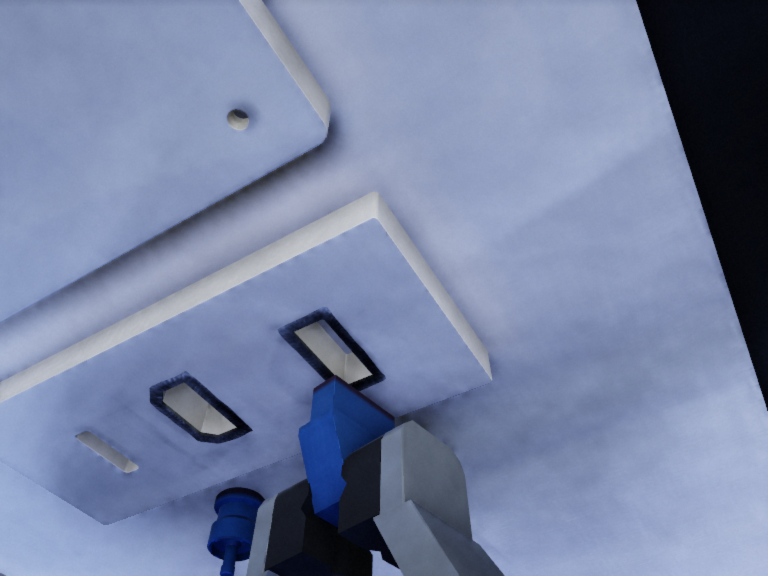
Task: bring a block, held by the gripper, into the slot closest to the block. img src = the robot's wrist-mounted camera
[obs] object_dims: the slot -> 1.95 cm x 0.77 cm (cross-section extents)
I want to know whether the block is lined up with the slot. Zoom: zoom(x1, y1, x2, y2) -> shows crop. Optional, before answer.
zoom(230, 240, 450, 460)
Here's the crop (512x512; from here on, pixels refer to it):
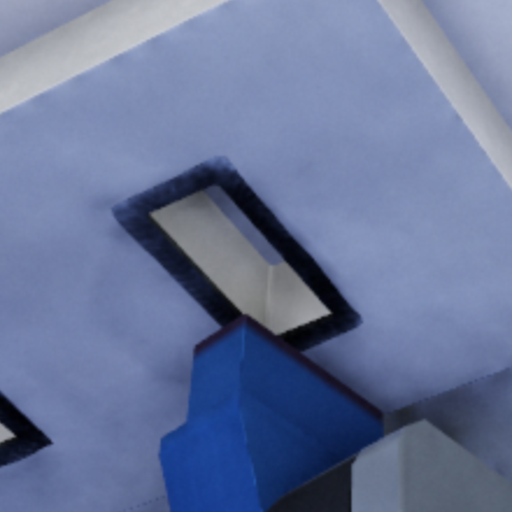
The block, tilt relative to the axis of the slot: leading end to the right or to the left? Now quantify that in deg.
1° left
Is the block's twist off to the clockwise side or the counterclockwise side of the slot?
counterclockwise
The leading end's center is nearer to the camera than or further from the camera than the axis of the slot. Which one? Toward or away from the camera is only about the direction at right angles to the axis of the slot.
further
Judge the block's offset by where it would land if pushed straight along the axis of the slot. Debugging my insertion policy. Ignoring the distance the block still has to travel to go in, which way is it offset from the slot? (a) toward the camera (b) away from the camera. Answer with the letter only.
b
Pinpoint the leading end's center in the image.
x=290, y=380
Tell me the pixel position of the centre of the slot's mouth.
x=242, y=268
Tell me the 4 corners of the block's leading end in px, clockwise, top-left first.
x=193, y=346, x=245, y=312, x=383, y=412, x=332, y=442
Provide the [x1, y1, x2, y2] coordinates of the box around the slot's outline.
[143, 182, 336, 346]
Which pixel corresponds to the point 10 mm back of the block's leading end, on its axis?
x=287, y=469
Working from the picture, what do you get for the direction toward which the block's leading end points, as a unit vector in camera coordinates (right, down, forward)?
[-0.01, -0.63, 0.78]
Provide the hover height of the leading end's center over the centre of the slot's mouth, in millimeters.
4
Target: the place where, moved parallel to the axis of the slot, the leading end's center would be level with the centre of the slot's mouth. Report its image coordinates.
x=292, y=347
